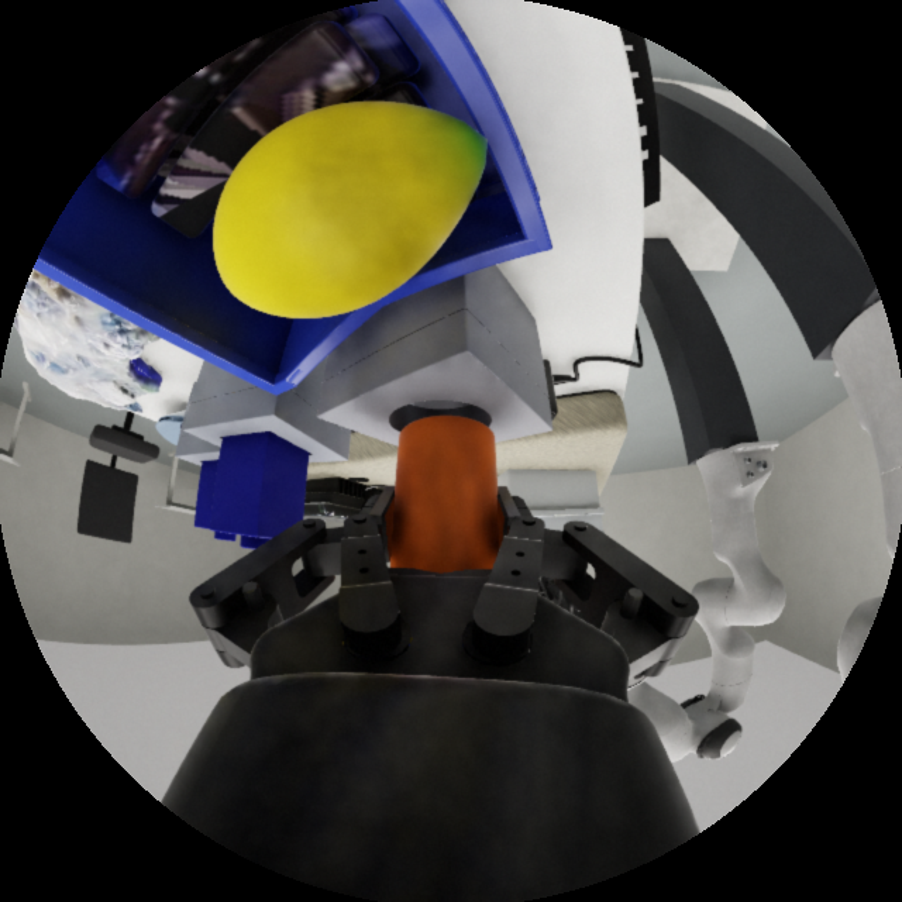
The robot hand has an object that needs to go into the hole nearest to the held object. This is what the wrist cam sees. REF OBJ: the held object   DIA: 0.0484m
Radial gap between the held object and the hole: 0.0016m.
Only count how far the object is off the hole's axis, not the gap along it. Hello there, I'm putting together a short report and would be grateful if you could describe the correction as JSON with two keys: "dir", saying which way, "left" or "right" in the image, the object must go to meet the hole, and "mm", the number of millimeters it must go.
{"dir": "left", "mm": 3.5}

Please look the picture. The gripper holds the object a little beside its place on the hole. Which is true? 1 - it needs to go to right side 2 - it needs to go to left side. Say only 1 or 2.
2

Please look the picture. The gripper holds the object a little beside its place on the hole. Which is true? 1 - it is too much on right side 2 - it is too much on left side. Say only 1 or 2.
1

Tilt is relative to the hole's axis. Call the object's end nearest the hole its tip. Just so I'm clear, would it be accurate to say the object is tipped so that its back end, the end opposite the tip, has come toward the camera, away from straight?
Yes

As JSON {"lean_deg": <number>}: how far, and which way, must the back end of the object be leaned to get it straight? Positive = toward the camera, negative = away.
{"lean_deg": -8.1}
